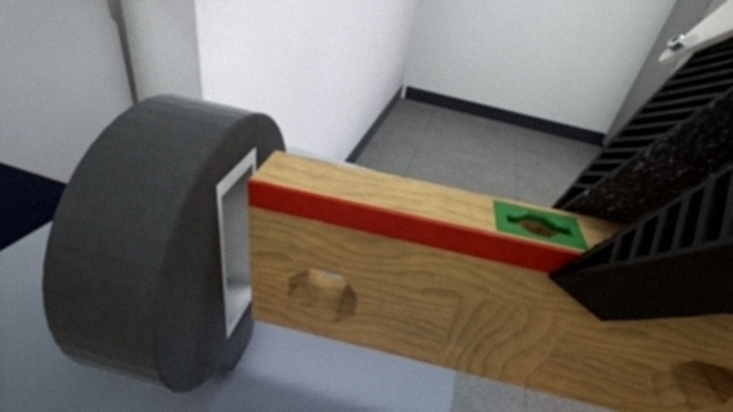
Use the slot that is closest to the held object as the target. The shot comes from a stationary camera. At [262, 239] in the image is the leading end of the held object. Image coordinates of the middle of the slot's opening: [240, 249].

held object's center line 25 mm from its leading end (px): [321, 252]
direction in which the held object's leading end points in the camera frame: [-0.97, -0.21, 0.09]
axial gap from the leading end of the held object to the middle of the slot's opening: 10.0 mm
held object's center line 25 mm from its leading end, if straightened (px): [321, 253]
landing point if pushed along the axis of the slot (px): [240, 233]
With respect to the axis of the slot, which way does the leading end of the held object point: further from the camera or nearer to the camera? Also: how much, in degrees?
1° further
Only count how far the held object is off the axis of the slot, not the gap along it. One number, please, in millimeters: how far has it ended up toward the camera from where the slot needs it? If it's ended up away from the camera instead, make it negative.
+6.1 mm
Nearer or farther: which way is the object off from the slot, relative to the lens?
Nearer
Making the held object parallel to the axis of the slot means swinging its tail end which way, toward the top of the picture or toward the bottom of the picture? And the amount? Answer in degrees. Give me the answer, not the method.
1° down
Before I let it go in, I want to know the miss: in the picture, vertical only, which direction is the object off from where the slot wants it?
Up
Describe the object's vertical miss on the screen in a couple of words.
Too far up
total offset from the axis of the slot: 8.8 mm
